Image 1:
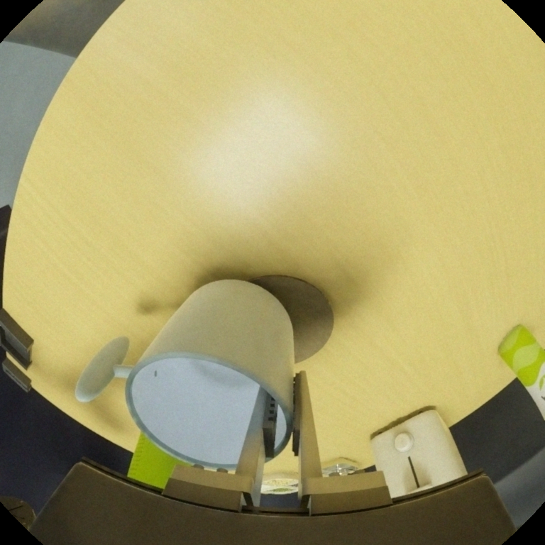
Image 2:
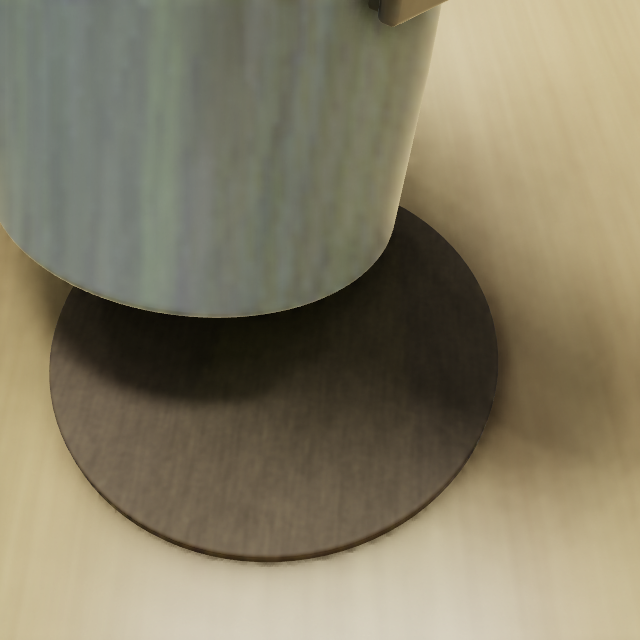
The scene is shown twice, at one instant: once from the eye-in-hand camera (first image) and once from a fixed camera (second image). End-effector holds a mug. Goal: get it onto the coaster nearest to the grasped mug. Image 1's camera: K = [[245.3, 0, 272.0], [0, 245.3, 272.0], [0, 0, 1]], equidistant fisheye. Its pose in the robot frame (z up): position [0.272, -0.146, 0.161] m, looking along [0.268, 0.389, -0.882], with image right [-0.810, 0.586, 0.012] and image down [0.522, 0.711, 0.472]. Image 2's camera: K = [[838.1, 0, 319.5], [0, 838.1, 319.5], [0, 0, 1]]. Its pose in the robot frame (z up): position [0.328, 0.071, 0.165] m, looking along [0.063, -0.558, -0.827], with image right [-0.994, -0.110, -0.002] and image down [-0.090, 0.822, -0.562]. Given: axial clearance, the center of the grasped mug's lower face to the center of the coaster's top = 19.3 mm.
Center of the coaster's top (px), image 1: x=274, y=329
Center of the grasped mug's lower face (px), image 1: x=233, y=336
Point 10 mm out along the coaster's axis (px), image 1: x=275, y=337
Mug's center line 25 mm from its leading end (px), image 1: x=228, y=352
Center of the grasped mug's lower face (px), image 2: x=200, y=186
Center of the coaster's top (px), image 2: x=274, y=337
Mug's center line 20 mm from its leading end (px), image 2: x=206, y=108
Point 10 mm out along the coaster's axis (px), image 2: x=272, y=312
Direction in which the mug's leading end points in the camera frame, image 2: [-0.16, 0.72, 0.67]
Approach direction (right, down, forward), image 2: [0.00, 0.56, 0.83]
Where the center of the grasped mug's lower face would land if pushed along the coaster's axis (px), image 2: x=209, y=240
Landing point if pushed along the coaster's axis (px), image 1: x=236, y=320
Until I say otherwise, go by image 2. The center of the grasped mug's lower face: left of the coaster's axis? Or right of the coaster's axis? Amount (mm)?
12.2 mm left
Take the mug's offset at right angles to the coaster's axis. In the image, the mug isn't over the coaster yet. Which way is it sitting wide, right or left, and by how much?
Left, 12.2 mm
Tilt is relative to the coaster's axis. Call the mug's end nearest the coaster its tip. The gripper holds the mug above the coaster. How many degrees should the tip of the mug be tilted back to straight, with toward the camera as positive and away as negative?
-11°
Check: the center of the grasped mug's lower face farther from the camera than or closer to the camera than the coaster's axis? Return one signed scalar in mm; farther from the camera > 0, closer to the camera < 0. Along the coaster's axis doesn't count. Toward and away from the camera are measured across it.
+31.0
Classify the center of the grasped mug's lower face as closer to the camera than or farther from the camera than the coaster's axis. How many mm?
31.0 mm farther
